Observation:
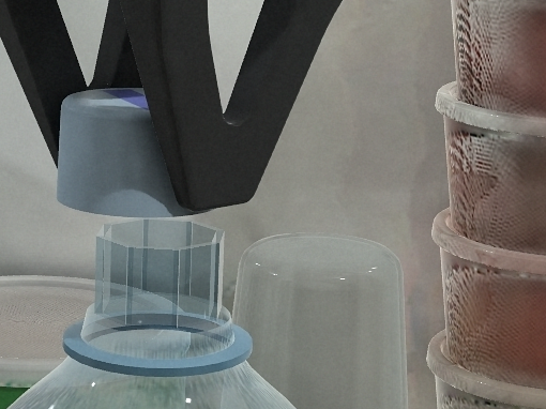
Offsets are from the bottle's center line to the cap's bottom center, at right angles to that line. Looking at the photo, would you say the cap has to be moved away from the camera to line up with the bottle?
No
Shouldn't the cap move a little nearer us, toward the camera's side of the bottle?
Yes
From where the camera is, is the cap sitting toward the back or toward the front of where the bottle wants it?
back
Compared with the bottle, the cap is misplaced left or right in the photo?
Left
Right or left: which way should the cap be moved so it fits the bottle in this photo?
right
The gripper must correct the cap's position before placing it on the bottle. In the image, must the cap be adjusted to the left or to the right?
To the right
